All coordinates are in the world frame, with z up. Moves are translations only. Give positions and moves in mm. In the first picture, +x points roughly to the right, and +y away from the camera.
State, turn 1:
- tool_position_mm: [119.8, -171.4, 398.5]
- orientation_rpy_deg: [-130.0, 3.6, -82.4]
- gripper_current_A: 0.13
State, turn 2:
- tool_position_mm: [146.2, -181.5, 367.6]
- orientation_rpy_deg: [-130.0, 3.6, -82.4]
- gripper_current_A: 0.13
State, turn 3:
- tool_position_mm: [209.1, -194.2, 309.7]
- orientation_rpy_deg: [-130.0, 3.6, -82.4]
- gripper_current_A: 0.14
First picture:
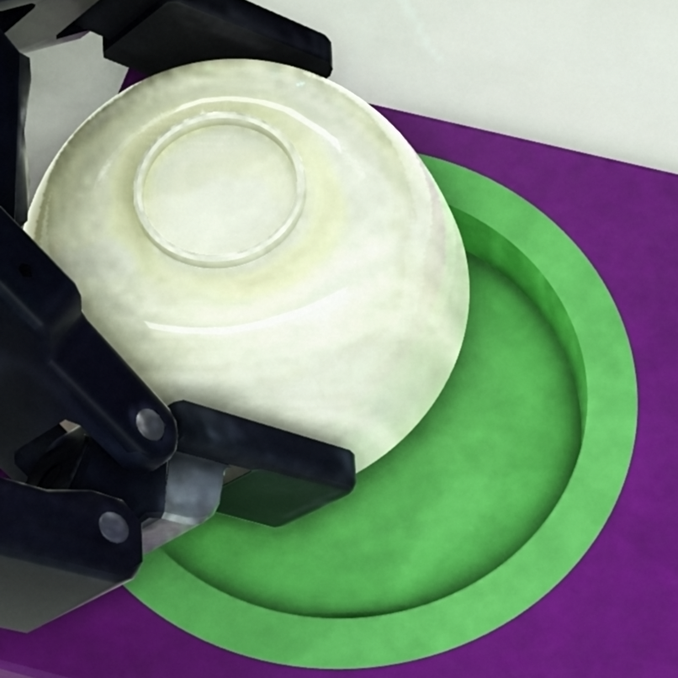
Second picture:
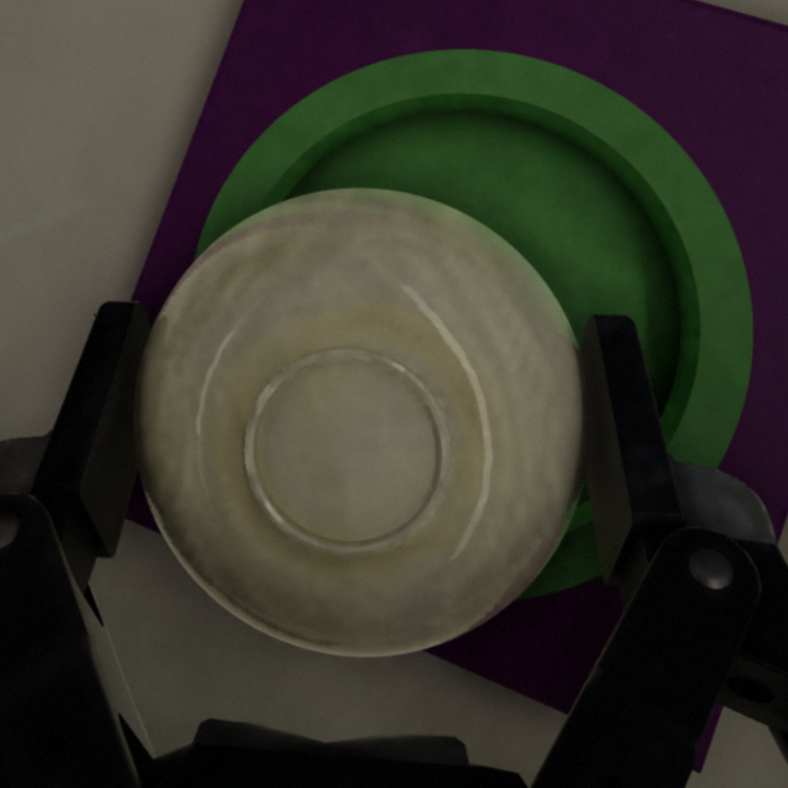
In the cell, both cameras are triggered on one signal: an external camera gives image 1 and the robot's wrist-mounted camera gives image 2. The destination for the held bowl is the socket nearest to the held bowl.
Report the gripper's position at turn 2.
[146.2, -181.5, 367.6]

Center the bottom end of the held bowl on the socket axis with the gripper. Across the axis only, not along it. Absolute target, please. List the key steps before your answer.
Now at [209.1, -194.2, 309.7]
Move by [19.4, -14.7, 0.0]
x: 209.1 + 19.4 = 228.5
y: -194.2 - 14.7 = -208.9
z: 309.7 + 0.0 = 309.7
So: [228.5, -208.9, 309.7]
